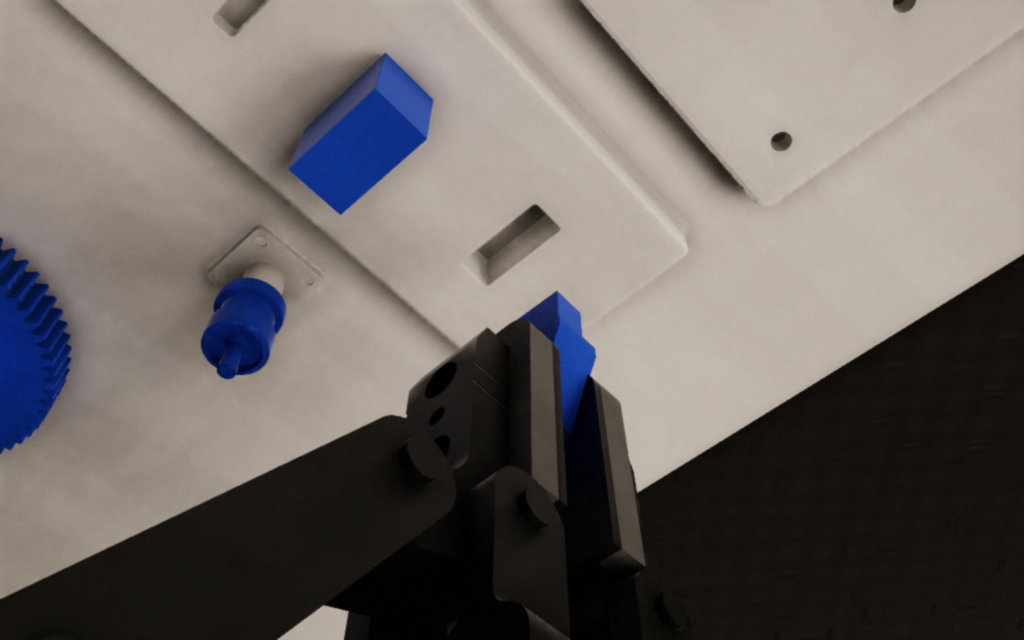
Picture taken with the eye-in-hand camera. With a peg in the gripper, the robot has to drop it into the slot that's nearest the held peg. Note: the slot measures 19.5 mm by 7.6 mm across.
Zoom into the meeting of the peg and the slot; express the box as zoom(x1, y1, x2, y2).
zoom(390, 190, 660, 460)
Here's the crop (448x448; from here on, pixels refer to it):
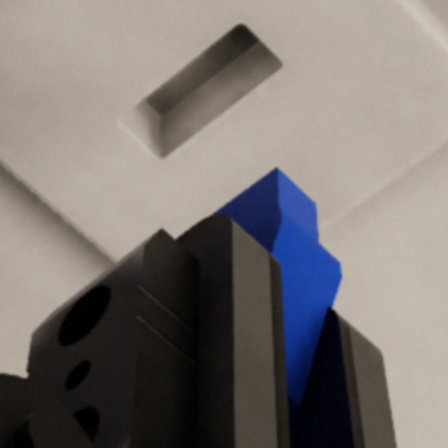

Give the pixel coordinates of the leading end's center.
(230, 234)

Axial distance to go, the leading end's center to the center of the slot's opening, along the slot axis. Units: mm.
26 mm

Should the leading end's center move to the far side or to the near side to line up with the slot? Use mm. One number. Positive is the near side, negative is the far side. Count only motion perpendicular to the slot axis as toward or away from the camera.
2

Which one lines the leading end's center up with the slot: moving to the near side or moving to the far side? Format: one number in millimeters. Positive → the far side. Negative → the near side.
-2

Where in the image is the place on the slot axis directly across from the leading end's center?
(199, 218)

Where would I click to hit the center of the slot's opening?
(199, 93)

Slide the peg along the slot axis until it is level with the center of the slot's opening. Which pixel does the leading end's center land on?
(227, 107)

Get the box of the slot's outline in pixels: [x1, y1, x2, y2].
[116, 22, 284, 160]

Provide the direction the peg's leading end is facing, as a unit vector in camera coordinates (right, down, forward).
[0.01, -0.58, 0.81]
